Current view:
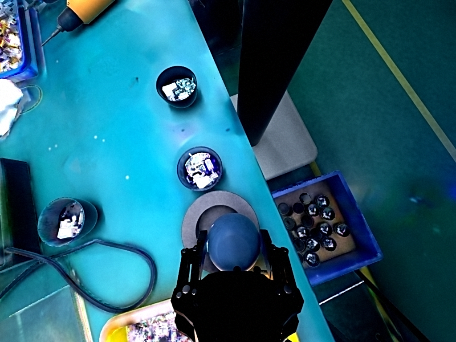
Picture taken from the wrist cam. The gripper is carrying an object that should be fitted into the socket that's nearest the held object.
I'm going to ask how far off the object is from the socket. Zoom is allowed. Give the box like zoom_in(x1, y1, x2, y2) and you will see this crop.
zoom_in(160, 160, 310, 310)
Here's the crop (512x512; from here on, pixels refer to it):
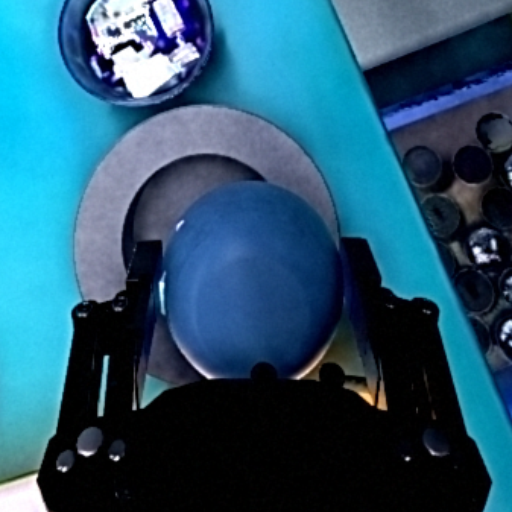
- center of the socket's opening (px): (205, 240)
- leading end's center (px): (251, 271)
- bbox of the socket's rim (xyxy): [121, 153, 290, 331]
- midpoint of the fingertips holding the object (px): (251, 256)
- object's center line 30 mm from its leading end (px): (254, 310)
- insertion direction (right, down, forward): [0.03, 0.17, 0.98]
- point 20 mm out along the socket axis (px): (201, 253)
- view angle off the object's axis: 20°
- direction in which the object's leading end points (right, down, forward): [0.01, 0.10, 0.99]
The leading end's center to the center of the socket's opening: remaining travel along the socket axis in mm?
Hard to tell from nearly end-on: roughly 0 to 18 mm. A look from the side would help.
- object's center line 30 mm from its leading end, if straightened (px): (252, 302)
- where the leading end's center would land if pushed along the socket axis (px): (250, 261)
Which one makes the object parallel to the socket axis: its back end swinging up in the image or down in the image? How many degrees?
up, 4°
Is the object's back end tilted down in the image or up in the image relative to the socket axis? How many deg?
down, 4°
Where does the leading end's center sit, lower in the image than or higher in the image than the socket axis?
lower
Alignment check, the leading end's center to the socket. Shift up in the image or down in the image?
up
